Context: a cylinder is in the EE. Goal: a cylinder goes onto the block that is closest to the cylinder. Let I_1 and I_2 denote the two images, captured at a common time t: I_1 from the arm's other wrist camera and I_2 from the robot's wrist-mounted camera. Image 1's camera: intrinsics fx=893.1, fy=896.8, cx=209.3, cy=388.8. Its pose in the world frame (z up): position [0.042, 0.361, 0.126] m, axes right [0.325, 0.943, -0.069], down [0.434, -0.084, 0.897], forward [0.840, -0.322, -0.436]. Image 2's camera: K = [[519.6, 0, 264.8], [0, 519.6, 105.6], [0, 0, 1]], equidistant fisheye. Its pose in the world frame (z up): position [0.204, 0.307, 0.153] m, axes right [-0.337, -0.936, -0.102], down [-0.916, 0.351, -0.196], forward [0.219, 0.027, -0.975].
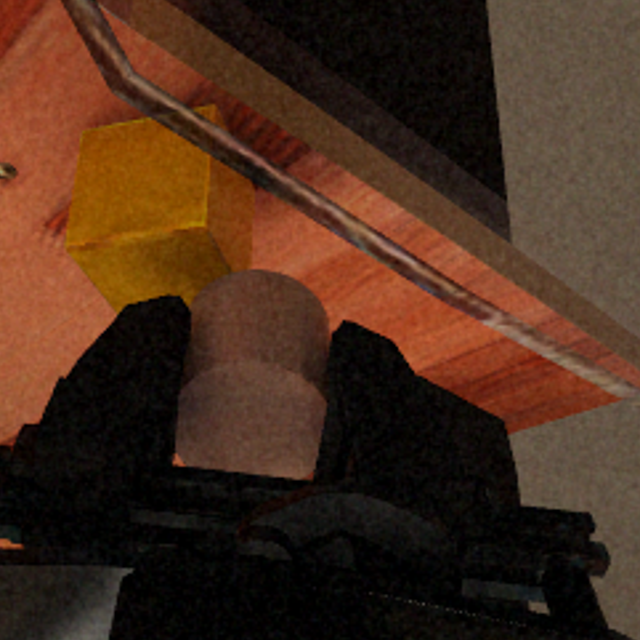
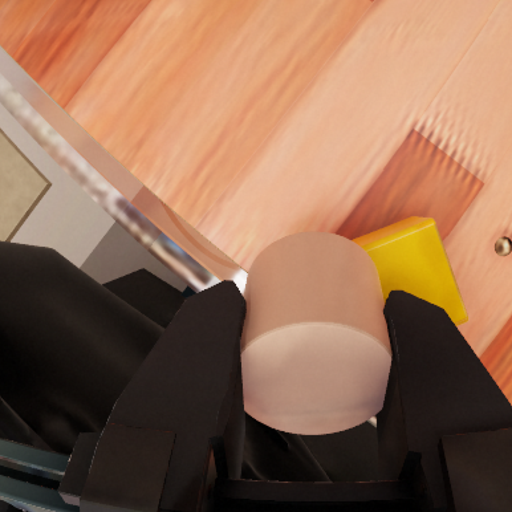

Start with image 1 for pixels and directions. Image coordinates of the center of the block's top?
(159, 278)

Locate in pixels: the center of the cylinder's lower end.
(256, 332)

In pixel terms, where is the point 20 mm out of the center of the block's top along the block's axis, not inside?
(149, 368)

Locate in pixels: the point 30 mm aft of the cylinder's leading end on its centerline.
(250, 430)

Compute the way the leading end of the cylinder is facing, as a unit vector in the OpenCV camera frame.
[0.08, -0.60, 0.80]

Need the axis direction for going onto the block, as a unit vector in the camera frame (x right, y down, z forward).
[0.07, -0.90, 0.44]

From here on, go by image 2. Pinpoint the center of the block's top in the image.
(397, 293)

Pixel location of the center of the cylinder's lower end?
(312, 287)

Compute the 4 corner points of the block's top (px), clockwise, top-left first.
(318, 262), (434, 217), (471, 321), (357, 367)

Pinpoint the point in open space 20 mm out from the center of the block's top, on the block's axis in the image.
(411, 309)

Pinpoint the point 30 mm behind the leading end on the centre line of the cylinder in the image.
(313, 385)

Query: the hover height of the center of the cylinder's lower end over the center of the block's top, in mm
8.8 mm

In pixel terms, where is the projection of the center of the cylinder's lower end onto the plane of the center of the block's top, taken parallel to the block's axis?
(313, 281)

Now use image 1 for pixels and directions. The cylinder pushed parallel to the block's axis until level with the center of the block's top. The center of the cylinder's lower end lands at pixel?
(258, 294)

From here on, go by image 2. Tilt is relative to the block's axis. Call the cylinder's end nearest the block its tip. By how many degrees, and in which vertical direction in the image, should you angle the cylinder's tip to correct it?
27° down

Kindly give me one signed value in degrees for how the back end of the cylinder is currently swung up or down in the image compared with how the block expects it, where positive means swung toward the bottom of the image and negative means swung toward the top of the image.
+27°

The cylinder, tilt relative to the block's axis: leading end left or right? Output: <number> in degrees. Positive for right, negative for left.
-1

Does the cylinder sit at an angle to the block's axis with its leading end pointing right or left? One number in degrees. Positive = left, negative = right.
1

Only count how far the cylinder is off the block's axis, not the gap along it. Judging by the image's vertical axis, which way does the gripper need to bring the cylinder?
Down
